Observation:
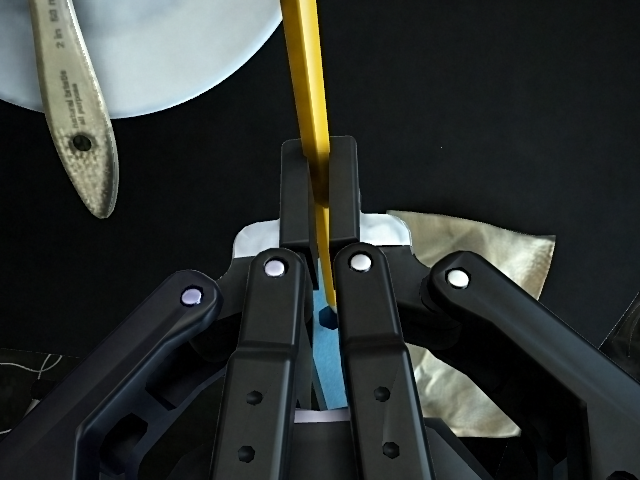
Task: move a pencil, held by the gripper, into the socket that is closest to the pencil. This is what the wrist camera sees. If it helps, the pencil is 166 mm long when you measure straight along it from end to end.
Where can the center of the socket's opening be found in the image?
[331, 317]

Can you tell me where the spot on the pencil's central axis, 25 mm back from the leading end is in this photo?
[333, 284]

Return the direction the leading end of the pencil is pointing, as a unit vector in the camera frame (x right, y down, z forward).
[0.09, 0.59, 0.81]

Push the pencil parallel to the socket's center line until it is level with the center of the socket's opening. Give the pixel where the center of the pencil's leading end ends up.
[336, 317]

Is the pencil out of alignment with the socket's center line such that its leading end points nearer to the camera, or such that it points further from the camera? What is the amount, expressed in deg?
Further, 1 degree

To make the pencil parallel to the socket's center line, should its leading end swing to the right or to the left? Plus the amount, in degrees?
Left, 4 degrees

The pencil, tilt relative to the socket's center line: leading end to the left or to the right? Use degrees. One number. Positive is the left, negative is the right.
-4
